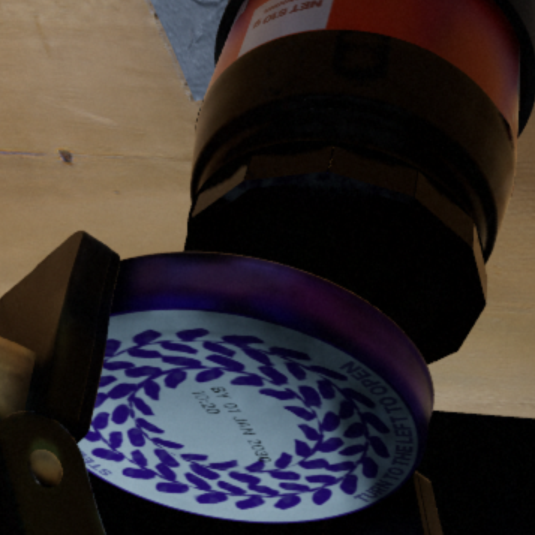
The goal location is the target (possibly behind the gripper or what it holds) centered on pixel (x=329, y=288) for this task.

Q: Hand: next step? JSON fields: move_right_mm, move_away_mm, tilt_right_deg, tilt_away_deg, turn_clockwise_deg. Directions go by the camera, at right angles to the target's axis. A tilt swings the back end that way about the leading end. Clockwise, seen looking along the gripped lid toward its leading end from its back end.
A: {"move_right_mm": 12.7, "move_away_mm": 6.0, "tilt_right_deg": -2, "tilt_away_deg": -1, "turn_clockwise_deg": 0}
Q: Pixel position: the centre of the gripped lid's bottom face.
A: (234, 383)
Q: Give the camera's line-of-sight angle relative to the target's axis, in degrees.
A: 49
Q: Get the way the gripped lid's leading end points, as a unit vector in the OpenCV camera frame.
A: [0.11, -0.72, 0.68]
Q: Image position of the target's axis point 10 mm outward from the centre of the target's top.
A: (321, 328)
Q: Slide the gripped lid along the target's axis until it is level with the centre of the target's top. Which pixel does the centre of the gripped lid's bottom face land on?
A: (270, 253)
